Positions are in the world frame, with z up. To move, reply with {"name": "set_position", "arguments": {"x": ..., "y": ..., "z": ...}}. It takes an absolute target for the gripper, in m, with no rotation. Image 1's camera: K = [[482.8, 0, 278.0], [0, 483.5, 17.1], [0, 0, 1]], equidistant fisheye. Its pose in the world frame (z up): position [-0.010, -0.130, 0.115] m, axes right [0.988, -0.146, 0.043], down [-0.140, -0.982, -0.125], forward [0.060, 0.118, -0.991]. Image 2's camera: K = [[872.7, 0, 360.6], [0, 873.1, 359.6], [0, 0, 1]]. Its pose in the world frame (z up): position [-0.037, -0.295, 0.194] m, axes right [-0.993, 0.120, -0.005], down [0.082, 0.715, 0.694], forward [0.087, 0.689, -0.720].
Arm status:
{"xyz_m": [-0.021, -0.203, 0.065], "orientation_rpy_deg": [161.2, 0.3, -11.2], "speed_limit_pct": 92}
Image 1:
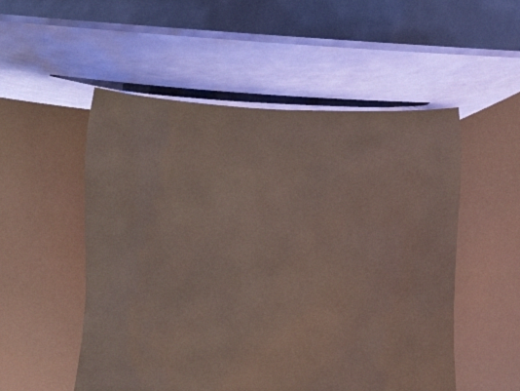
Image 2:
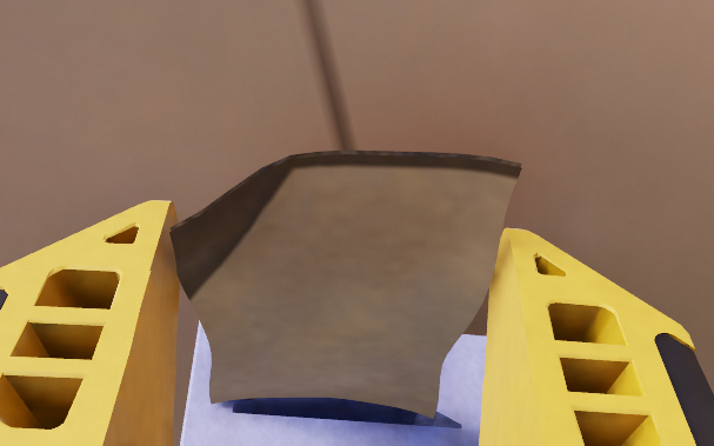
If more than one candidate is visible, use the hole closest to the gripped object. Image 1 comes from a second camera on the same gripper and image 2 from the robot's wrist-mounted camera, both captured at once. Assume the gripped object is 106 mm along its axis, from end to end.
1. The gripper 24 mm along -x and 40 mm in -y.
{"name": "set_position", "arguments": {"x": -0.045, "y": -0.243, "z": 0.065}}
